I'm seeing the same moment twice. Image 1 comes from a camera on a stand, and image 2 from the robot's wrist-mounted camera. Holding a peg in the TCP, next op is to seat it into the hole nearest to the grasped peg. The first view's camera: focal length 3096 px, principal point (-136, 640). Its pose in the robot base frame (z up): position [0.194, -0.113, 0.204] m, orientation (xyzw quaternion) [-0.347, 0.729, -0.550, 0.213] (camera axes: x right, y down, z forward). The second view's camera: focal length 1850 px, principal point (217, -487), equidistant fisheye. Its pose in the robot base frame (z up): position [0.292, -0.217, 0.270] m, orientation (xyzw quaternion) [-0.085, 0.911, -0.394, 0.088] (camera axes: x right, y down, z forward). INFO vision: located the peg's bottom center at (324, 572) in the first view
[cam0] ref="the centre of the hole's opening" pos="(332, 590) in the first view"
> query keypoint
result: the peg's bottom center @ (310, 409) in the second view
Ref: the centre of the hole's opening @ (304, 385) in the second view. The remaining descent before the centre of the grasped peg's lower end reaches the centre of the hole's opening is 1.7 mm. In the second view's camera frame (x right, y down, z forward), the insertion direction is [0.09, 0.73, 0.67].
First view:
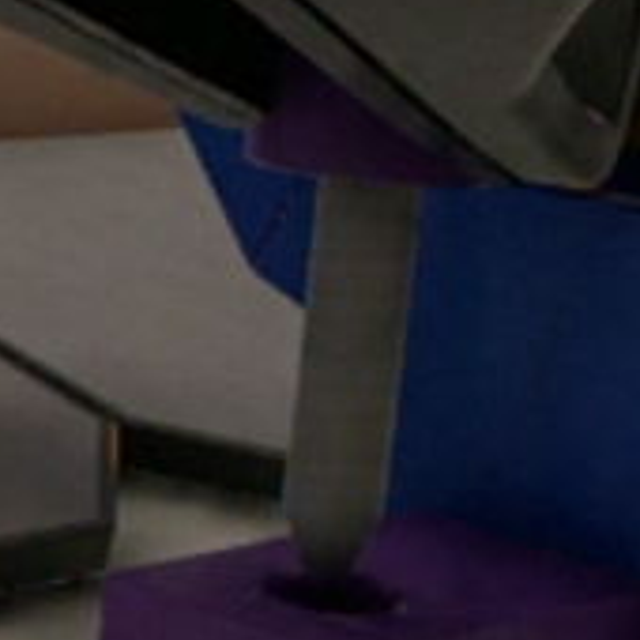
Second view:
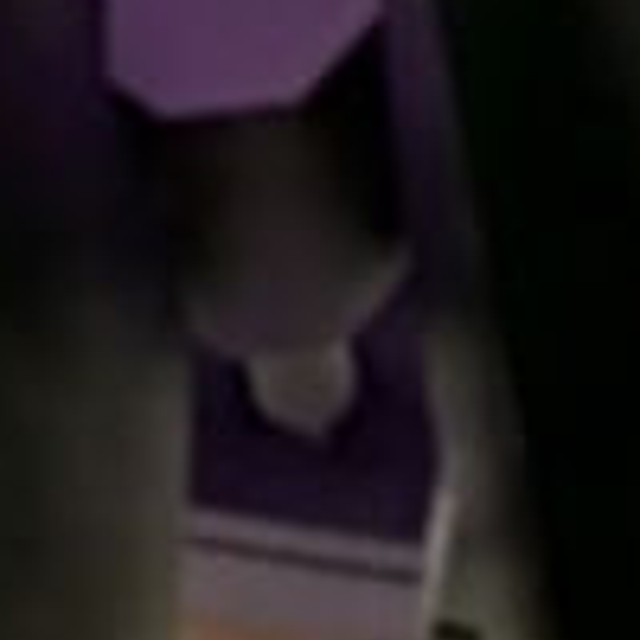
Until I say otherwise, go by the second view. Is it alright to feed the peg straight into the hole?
No. Tilt the peg's top 3.5 degrees toward the camera, pivoting on its bottom. Move the peg 2 mm away from the camera. Then guide it straight in.
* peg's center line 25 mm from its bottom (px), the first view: (374, 155)
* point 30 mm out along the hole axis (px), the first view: (393, 97)
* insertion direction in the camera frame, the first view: [-0.07, 0.95, 0.30]
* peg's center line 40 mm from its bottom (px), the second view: (241, 86)
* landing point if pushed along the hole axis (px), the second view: (311, 417)
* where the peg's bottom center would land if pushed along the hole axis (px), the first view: (321, 599)
